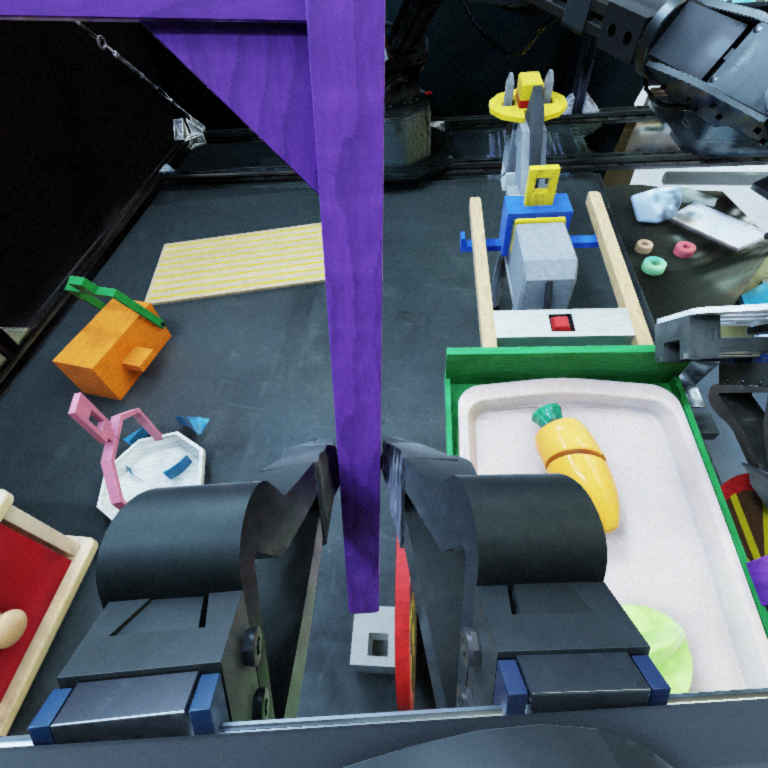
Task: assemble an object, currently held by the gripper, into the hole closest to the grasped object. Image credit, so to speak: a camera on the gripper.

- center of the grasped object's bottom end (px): [363, 602]
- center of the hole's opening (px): [378, 644]
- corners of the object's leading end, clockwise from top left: [351, 591], [375, 589], [376, 614], [351, 615]
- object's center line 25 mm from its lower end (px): [362, 568]
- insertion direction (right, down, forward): [0.08, 0.62, 0.78]
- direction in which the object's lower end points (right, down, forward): [-0.01, 0.80, 0.60]
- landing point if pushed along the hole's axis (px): [388, 653]
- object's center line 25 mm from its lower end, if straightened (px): [355, 585]
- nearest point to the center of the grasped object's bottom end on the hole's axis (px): [347, 588]
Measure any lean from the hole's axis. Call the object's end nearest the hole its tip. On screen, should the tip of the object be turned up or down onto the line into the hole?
up
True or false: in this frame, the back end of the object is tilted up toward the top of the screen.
True
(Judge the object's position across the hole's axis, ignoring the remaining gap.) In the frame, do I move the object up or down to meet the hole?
up
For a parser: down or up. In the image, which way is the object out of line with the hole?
down
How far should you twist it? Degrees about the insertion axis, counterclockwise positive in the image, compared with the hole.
-8
